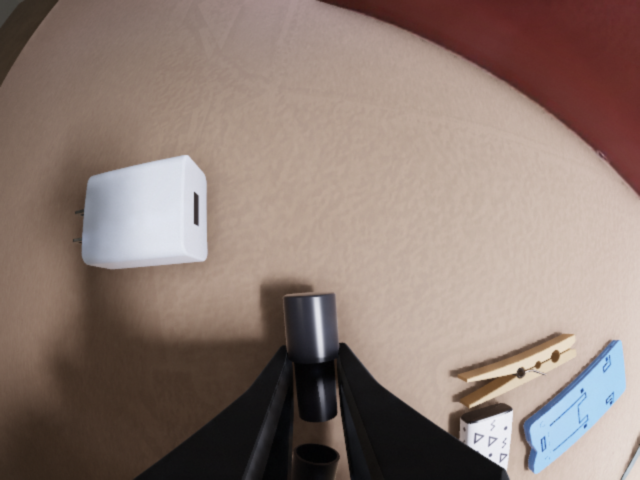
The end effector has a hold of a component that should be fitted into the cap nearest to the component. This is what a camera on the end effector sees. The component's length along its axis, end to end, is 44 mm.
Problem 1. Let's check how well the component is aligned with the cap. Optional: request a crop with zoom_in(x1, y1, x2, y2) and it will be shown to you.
zoom_in(150, 240, 390, 480)
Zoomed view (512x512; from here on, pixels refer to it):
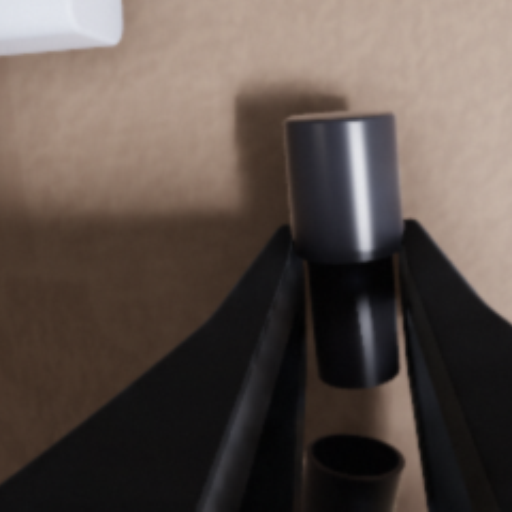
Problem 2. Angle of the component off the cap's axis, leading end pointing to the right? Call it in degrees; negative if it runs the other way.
12.1
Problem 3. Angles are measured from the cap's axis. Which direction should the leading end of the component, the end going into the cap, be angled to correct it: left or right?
left
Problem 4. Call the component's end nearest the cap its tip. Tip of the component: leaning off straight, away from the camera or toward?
Away
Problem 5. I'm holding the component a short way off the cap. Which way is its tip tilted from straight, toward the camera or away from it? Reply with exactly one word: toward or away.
away
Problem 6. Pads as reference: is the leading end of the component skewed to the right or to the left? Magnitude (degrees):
0.8 degrees right
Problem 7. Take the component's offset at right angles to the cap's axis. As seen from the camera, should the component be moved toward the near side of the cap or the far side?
far
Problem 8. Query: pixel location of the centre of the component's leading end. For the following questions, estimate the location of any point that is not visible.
(358, 370)
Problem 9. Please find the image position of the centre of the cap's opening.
(355, 454)
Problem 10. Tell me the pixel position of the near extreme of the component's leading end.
(355, 389)
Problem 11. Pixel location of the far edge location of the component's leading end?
(361, 354)
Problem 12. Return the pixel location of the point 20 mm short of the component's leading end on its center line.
(350, 260)
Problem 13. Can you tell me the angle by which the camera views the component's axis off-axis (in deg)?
63.8
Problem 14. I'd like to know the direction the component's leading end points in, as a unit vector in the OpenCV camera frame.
[0.07, 0.99, -0.11]
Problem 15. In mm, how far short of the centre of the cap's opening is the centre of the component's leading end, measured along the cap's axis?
18.1 mm
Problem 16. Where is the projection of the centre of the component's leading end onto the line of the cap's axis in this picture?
(371, 367)
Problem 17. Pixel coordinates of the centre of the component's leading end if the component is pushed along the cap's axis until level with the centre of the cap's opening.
(343, 459)
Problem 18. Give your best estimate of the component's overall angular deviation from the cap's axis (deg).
13.1
